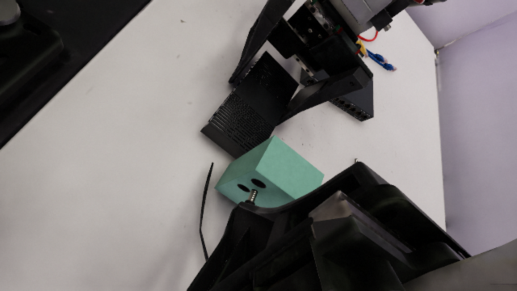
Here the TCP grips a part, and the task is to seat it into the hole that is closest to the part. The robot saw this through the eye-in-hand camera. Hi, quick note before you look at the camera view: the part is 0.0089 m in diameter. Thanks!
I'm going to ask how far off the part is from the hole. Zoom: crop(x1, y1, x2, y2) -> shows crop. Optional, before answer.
crop(190, 150, 290, 250)
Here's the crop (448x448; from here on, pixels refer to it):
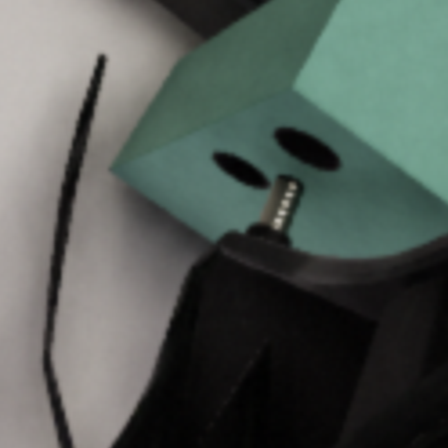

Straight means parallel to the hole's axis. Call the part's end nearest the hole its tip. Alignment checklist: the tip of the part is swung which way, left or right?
left

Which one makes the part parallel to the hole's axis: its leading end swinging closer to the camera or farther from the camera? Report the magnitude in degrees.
Closer, 2 deg

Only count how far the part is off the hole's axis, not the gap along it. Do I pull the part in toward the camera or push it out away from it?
Pull it in toward the camera, 9.3 mm.

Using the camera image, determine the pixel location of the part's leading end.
(290, 181)

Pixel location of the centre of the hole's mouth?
(306, 149)

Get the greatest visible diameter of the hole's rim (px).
66 px

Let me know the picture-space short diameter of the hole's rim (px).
24 px

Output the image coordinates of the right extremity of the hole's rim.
(336, 165)

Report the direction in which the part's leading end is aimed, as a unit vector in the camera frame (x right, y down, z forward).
[0.34, -0.77, 0.54]

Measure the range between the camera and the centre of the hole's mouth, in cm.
16.9 cm

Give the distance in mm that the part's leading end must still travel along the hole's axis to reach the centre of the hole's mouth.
3.1 mm

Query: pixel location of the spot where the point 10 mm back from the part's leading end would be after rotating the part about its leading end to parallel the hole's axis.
(265, 231)

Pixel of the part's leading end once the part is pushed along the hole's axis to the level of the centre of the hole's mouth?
(298, 166)

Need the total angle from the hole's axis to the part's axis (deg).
6 deg
